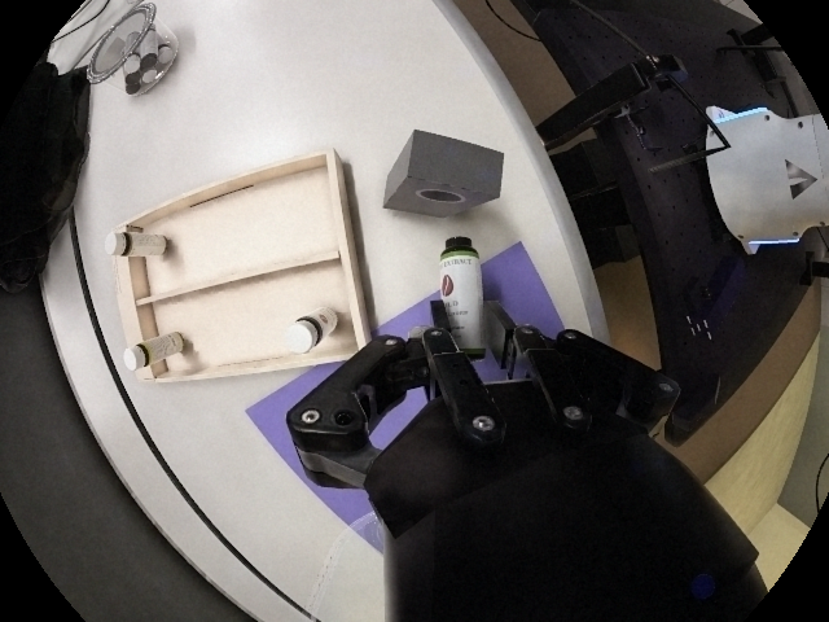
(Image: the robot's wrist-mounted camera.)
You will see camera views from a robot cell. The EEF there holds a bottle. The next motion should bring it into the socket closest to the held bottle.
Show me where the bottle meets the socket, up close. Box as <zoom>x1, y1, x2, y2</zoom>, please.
<zoom>380, 120, 610, 350</zoom>
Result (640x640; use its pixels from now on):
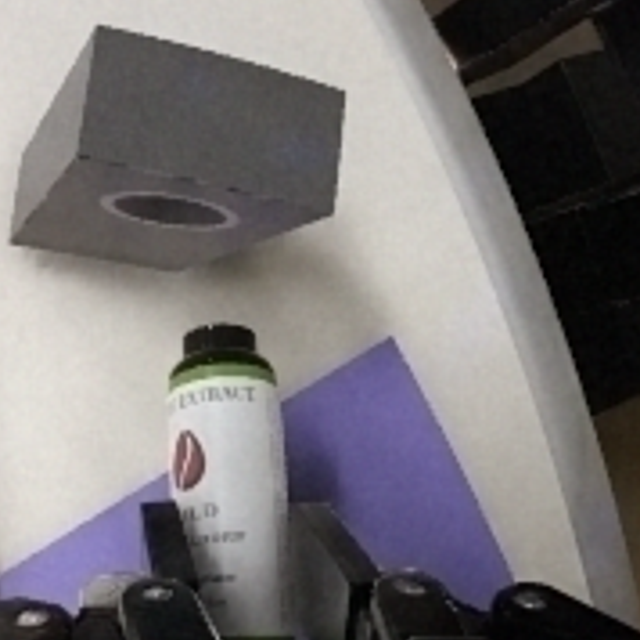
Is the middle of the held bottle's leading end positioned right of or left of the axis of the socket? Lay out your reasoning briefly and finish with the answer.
Leading end at [219, 339], socket at [169, 211]
Gap along the axis ≈ 28.9 mm
Pushed straight in, it lands at [235, 210]
Its miss has a component of 65.6 px right
Scale that way ≈ 4.48 px/mm
Offset = 65.6 / 4.48 = 14.6 mm
Answer: Right
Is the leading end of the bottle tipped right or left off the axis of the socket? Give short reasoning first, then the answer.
Leading end at [219, 339]
50 mm back along its center line: [233, 571]
If it were straight, that would be at [185, 568]
The difference has a component of 42.3 px right
At about 4.76 px/mm, that's 42.3 / 4.76 = 8.9 mm
Its tail end leans asin(8.9 / 50) = 10° that way, so its leading end points left
Answer: Left
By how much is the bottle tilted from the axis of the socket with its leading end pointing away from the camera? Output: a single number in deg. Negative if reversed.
+19
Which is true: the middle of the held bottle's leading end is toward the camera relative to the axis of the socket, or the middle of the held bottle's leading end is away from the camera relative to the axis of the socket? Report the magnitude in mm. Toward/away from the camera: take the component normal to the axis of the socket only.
Unclear from this view: probably between 21.0 mm toward and 6.0 mm toward. A closer look or another angle would help.
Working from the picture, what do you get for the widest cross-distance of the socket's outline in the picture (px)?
114
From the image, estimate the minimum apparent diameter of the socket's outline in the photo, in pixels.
26
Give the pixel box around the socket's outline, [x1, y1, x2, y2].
[113, 195, 225, 226]
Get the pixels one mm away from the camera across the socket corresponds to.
1.0
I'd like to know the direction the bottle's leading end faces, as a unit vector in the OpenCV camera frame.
[-0.02, -0.98, 0.21]
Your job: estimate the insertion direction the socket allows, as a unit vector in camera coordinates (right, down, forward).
[0.14, -0.98, -0.14]
